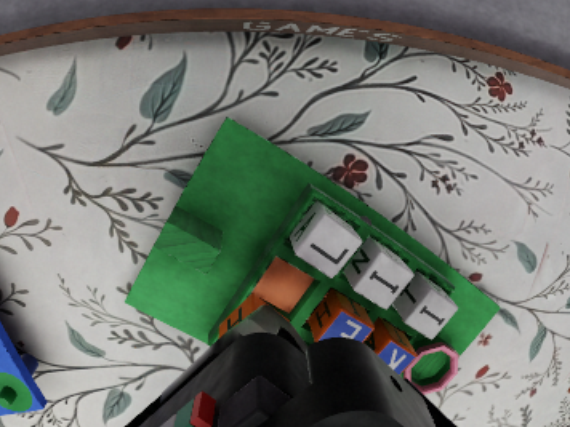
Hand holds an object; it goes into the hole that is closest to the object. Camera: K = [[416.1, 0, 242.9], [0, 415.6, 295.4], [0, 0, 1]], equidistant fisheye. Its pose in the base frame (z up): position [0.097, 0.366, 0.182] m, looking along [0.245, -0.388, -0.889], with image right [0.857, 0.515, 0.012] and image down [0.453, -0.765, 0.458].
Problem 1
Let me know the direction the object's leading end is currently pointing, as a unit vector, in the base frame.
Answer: [-0.04, 0.04, -1.00]
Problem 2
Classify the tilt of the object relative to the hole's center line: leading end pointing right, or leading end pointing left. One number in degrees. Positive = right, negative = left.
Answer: -0.2
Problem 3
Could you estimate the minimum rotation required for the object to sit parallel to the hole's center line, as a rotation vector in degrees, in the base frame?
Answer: [-2, -2, 0]
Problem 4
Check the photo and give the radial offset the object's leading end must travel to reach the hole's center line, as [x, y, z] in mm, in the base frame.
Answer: [11.1, 8.4, 0.0]
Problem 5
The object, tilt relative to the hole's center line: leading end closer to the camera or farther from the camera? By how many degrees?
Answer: closer, 3.1°
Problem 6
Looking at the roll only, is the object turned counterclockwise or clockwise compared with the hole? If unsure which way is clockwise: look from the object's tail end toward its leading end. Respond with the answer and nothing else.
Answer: clockwise
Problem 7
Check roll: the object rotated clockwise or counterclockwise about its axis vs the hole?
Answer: clockwise
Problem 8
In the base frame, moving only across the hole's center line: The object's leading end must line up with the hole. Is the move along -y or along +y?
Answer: +y
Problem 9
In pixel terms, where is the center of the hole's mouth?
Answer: [283, 289]
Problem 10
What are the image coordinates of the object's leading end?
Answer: [254, 323]
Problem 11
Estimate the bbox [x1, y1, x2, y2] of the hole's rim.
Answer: [247, 255, 320, 321]
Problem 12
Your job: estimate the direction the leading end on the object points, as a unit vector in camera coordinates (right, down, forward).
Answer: [-0.02, -0.50, 0.86]
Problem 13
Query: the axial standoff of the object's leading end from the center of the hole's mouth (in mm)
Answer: 25.8 mm
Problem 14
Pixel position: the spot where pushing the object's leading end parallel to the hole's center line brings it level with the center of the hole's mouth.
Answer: [252, 292]
